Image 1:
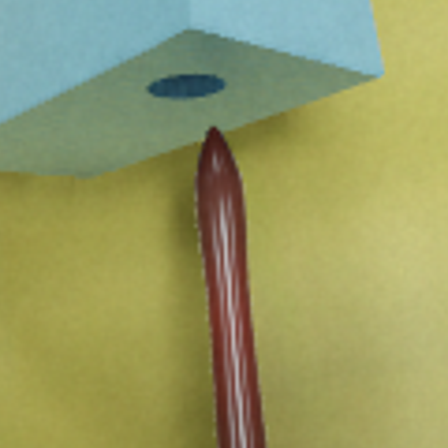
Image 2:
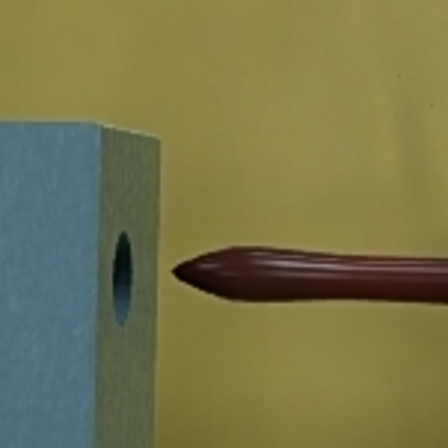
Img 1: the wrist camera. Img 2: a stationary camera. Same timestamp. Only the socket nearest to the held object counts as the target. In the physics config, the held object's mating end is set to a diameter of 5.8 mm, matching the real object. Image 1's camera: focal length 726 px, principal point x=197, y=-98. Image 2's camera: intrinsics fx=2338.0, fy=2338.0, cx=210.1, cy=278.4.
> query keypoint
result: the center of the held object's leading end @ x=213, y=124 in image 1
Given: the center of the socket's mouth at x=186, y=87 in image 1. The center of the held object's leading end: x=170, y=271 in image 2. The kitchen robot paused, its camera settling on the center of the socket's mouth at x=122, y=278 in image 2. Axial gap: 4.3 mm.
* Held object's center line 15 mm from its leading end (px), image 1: x=225, y=264
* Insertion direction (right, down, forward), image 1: [-0.06, -0.85, 0.52]
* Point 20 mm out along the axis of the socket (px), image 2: x=320, y=284
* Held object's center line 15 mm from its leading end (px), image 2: x=317, y=276
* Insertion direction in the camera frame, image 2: [-0.99, -0.03, 0.17]
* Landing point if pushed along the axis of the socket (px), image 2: x=129, y=270
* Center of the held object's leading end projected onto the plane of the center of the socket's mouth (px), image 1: x=210, y=89
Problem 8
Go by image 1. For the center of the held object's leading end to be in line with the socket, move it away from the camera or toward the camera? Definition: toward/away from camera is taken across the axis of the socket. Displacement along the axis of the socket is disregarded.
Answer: Toward
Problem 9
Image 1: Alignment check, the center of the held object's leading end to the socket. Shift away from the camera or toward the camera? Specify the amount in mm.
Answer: 1.5 mm toward
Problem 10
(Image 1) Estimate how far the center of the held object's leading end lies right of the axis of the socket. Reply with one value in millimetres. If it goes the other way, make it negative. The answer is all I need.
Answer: 2.8
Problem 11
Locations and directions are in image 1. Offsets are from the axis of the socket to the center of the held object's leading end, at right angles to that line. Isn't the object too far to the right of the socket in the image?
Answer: Yes
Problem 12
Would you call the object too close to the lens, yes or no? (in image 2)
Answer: No
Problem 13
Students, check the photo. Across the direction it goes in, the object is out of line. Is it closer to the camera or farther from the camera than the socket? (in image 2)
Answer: Farther
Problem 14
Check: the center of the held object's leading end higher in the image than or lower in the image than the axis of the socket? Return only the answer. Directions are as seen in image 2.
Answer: Higher
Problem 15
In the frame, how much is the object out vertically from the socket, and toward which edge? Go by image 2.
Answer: 0.9 mm, toward the top edge
